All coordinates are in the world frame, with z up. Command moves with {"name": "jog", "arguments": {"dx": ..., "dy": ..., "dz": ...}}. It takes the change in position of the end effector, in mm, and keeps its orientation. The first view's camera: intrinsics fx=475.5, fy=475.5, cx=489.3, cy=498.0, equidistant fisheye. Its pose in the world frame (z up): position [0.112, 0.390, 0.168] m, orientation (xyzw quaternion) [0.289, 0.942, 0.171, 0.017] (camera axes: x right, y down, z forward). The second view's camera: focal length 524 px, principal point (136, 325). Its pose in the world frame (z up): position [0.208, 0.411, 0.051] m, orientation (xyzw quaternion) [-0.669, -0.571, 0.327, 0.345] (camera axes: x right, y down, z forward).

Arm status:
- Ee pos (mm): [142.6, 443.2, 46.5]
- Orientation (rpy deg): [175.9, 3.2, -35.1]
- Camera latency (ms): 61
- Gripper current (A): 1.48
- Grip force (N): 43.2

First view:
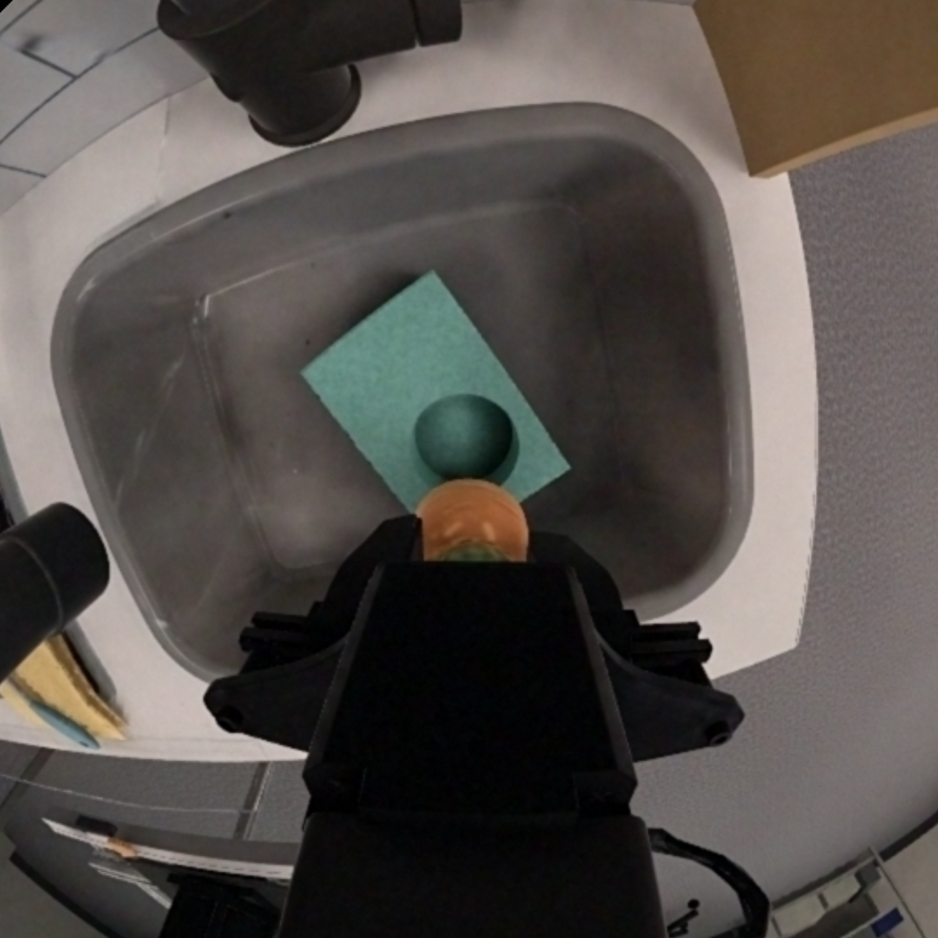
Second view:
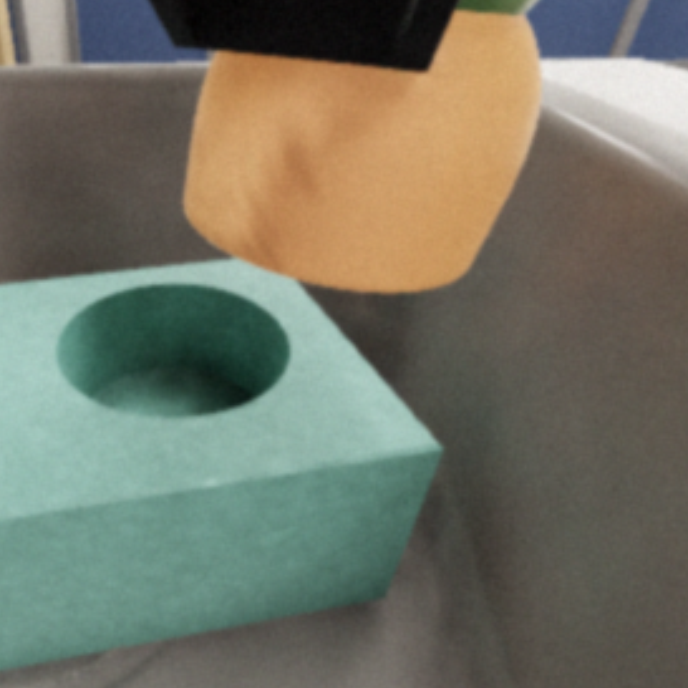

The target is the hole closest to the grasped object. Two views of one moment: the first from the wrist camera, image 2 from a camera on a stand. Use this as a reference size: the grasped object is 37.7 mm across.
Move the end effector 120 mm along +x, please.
{"name": "jog", "arguments": {"dx": 120.0, "dy": 0.0, "dz": 0.0}}

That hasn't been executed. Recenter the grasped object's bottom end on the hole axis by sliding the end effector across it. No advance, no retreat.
{"name": "jog", "arguments": {"dx": -11.2, "dy": -18.5, "dz": 0.0}}
